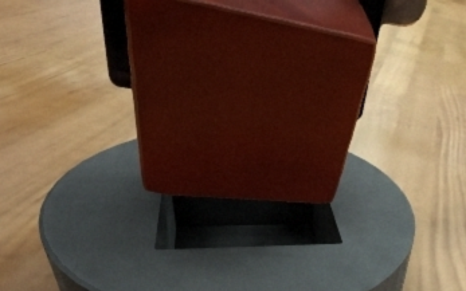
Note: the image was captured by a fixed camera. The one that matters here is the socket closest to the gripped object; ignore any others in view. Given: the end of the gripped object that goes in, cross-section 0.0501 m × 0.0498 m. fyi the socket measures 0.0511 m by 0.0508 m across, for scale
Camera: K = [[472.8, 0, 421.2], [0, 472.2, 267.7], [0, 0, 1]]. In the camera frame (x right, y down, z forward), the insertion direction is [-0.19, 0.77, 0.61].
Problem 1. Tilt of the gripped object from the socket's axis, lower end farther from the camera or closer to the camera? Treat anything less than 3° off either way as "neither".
Farther

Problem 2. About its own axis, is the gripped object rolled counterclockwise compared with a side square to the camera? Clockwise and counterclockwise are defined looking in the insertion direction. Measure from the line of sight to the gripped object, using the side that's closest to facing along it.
Yes

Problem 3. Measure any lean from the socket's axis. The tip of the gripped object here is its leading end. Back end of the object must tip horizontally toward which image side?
Left

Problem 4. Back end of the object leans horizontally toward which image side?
Right

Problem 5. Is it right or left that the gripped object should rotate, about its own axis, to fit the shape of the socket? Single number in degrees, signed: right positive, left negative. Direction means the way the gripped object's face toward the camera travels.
-1

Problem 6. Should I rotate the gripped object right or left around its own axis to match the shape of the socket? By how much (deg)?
Left, 1°

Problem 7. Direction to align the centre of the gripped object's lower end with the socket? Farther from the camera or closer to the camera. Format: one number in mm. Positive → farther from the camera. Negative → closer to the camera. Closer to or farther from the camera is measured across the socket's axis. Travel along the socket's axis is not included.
-4.4

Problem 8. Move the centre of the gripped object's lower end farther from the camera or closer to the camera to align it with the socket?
Closer

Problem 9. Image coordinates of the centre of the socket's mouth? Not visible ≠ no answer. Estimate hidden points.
(249, 198)

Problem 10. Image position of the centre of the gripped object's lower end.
(239, 145)

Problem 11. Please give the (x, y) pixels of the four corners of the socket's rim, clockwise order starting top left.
(166, 158), (316, 162), (343, 243), (153, 250)

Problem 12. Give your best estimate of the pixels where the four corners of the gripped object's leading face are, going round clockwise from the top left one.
(150, 86), (308, 109), (333, 206), (141, 195)

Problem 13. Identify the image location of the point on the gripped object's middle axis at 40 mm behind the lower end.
(251, 13)

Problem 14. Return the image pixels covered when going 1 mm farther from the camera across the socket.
1.7

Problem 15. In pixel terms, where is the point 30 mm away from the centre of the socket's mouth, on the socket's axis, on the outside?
(246, 108)

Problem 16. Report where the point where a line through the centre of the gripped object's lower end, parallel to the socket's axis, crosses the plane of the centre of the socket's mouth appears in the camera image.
(241, 191)
